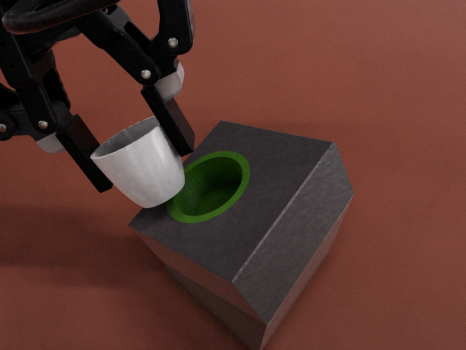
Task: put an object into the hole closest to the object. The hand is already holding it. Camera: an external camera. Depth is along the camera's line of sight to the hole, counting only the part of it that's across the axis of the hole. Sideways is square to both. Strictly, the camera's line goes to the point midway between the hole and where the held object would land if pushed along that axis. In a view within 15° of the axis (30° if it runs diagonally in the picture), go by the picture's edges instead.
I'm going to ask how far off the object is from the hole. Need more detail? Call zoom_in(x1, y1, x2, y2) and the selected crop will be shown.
zoom_in(80, 70, 340, 330)
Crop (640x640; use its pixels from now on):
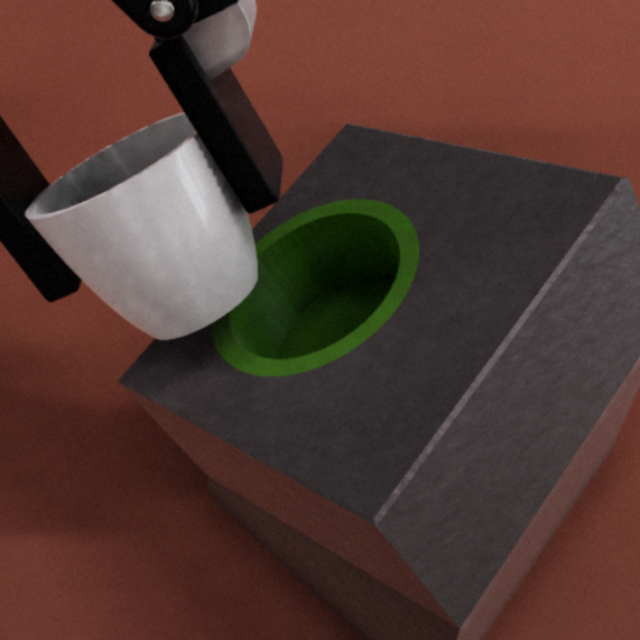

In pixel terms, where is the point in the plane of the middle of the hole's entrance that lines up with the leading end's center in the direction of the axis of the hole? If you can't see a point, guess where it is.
(221, 324)

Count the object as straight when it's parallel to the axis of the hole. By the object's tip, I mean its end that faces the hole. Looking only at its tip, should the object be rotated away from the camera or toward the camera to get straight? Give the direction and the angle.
Away from the camera, 16°

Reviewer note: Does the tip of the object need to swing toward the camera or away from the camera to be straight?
The tip needs to swing 16° away from the camera.

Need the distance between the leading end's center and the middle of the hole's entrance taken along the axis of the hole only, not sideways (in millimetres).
8

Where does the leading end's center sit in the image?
(204, 302)

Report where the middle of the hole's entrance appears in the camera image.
(312, 282)

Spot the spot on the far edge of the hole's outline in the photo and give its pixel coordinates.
(277, 240)

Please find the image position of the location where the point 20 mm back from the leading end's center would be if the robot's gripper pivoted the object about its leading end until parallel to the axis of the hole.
(154, 241)

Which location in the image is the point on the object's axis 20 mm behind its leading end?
(157, 226)
